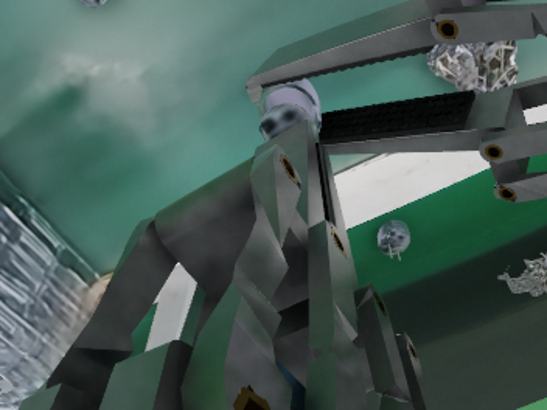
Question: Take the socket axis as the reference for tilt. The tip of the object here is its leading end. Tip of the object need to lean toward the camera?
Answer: Yes
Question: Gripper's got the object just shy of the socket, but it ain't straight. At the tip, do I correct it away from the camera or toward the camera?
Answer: Toward
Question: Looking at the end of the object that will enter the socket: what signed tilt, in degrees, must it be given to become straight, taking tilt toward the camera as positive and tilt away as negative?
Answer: 7°
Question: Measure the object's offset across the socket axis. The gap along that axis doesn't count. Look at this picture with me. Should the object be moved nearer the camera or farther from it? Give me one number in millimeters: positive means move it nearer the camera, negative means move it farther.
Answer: +3.5 mm
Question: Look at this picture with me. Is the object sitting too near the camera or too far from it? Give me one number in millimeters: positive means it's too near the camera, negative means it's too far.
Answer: -3.5 mm
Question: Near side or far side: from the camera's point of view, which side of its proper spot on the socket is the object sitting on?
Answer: Far side
